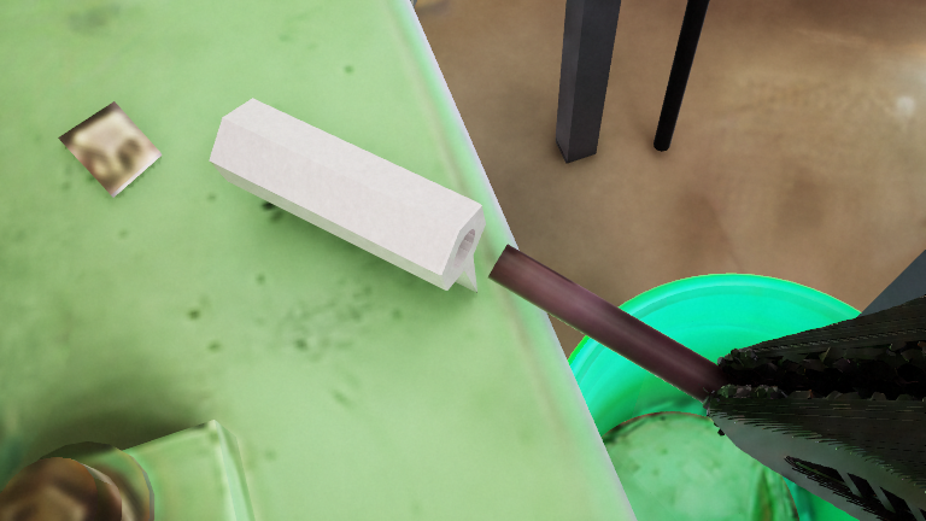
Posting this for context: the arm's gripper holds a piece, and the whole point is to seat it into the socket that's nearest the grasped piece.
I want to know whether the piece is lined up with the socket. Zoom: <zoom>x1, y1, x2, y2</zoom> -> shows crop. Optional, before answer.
<zoom>430, 130, 670, 370</zoom>
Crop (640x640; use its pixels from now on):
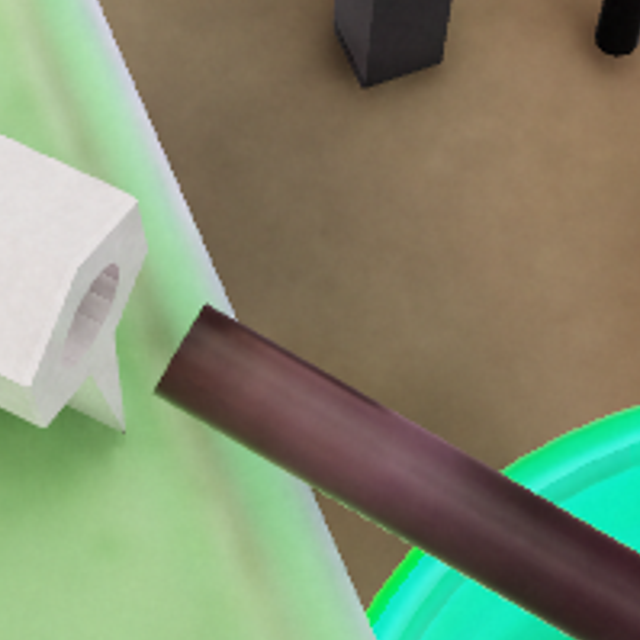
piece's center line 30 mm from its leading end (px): (546, 561)

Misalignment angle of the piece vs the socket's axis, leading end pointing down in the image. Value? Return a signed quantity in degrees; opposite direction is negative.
-4

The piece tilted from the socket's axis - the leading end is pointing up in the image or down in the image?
up
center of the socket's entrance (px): (91, 315)

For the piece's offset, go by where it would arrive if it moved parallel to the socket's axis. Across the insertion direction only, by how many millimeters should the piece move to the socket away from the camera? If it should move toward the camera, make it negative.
+2.2 mm
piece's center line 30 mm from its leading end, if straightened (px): (566, 535)
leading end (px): (178, 348)
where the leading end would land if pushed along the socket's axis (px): (87, 304)

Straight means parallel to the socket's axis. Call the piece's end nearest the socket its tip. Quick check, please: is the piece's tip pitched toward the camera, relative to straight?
Yes

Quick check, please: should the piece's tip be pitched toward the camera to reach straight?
No

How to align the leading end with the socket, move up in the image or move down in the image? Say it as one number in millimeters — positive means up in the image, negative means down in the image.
-0.6

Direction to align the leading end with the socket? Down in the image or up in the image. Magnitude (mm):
down, 0.6 mm
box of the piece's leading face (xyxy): [152, 302, 205, 394]
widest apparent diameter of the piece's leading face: 105 px
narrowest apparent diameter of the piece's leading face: 3 px
